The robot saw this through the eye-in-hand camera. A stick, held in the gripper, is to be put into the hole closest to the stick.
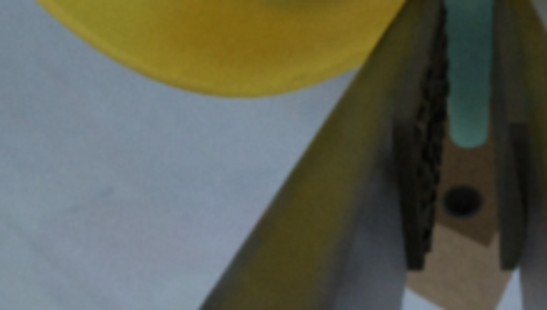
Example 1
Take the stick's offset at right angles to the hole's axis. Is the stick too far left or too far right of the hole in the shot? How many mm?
Right, 1.7 mm
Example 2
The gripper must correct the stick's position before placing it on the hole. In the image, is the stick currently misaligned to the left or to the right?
To the right
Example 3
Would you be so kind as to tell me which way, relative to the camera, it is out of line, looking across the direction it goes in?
Toward the camera
